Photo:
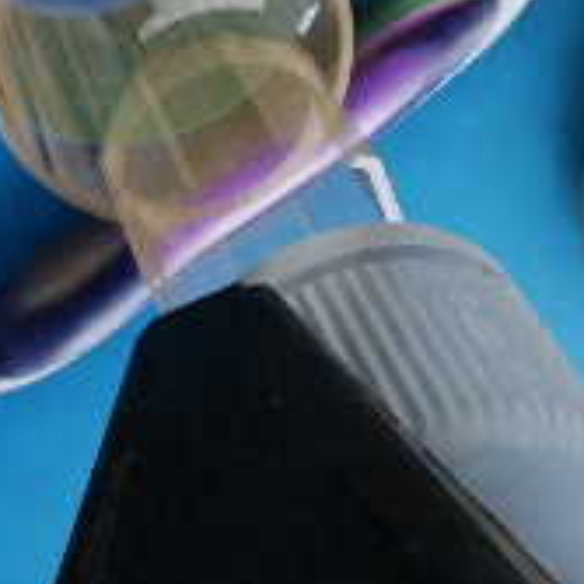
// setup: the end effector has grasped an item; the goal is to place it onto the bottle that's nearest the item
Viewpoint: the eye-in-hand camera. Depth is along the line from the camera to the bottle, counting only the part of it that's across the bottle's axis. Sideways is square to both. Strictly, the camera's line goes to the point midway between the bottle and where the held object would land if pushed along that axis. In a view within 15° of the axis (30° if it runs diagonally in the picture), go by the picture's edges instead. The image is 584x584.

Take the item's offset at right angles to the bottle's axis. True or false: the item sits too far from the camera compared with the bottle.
False
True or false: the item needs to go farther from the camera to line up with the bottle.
True
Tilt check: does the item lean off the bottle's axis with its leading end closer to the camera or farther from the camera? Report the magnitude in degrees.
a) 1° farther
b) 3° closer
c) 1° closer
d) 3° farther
d
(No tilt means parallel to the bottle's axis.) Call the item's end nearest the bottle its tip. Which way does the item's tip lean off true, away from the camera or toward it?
Away
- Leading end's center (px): (346, 386)
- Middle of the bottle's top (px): (279, 254)
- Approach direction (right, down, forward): [-0.34, -0.44, 0.83]
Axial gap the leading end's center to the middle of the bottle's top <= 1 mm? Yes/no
No
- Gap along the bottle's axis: 22 mm
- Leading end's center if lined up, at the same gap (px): (365, 418)
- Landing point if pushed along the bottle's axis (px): (262, 224)
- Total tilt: 3°
